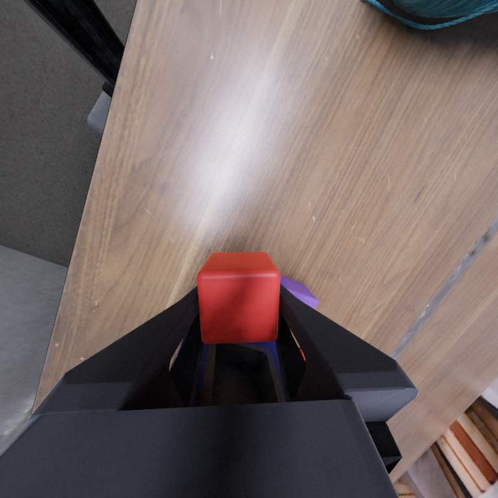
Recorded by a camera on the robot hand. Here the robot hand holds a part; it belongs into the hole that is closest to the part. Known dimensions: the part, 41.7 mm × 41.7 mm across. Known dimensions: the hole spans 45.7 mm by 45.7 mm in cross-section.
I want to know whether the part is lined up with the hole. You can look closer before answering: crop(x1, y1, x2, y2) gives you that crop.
crop(60, 210, 310, 460)
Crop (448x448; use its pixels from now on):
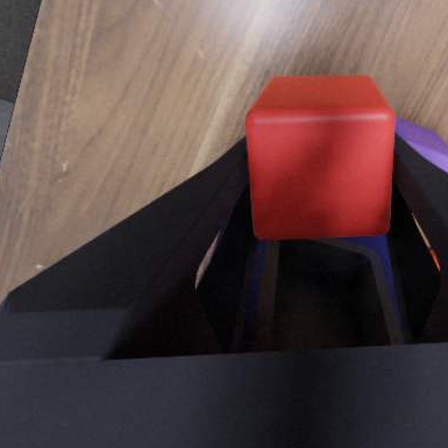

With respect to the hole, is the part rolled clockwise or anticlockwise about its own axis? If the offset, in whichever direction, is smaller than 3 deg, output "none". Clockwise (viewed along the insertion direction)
Clockwise

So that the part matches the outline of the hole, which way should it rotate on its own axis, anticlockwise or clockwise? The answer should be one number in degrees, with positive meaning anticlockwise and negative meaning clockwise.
4

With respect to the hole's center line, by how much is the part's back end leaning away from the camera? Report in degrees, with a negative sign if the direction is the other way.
-9

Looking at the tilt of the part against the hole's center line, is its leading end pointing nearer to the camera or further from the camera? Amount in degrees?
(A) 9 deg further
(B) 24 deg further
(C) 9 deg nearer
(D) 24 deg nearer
A

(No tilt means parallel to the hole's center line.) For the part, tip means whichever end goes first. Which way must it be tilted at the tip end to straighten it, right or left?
left

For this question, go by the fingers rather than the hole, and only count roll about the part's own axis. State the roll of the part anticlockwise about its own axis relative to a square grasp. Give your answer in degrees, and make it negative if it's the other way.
0

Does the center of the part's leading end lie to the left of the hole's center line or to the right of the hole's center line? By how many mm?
Left, 19 mm

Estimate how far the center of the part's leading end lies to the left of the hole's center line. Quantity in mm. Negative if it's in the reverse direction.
19
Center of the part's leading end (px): [322, 197]
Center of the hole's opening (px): [331, 292]
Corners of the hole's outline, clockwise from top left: [280, 231], [369, 256], [398, 373], [269, 349]
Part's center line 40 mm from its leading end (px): [321, 93]
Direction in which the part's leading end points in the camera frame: [0.00, 0.97, 0.23]
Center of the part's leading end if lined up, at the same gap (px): [372, 219]
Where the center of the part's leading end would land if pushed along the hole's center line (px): [284, 272]
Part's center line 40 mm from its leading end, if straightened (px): [370, 103]
